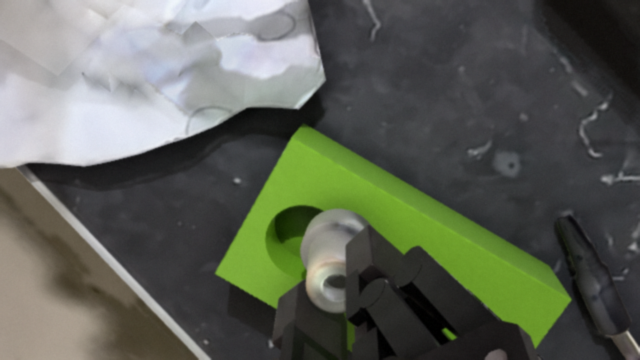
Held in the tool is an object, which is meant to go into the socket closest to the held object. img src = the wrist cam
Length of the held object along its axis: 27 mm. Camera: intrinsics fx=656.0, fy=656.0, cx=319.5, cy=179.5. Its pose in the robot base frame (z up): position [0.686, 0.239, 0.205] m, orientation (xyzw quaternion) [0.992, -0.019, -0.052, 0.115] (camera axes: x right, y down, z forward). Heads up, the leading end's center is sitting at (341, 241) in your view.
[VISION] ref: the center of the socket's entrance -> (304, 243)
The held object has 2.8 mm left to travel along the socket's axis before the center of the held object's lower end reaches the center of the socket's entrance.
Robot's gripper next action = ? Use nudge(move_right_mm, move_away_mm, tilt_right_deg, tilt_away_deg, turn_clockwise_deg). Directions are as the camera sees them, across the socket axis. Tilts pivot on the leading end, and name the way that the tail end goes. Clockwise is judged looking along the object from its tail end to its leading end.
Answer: nudge(-9.8, 4.7, 2, -8, 0)
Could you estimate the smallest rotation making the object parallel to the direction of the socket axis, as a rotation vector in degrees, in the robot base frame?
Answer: [-7, 5, 0]
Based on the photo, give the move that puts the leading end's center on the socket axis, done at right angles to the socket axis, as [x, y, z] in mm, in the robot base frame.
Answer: [-10.7, -1.4, 0.0]
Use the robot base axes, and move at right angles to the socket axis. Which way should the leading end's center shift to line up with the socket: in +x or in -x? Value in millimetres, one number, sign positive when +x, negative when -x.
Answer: -10.7
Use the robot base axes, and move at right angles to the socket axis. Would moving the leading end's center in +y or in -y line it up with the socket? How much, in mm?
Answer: -y, 1.4 mm
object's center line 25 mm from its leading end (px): (326, 285)
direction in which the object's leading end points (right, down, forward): [0.17, -0.35, 0.92]
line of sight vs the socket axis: 20°
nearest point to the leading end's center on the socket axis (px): (303, 246)
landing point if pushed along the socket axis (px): (341, 237)
